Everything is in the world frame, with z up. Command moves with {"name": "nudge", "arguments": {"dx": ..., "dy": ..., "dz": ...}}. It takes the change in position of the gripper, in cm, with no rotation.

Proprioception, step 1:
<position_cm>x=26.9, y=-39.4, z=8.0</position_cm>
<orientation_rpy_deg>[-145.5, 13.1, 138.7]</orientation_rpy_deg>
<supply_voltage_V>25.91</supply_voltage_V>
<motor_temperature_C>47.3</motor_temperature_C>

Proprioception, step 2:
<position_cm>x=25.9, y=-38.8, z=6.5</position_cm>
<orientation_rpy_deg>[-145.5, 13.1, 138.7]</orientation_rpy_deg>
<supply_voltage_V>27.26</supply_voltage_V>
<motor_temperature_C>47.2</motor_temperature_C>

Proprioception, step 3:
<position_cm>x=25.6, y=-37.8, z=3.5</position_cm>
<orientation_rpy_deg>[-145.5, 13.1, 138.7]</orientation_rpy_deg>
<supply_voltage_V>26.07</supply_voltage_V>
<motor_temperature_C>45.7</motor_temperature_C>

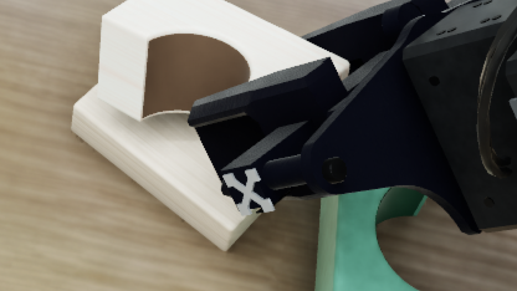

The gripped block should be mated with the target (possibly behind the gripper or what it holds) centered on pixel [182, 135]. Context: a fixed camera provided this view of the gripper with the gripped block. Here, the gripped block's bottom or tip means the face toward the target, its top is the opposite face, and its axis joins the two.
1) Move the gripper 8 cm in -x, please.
{"name": "nudge", "arguments": {"dx": -8.0, "dy": 0.0, "dz": 0.0}}
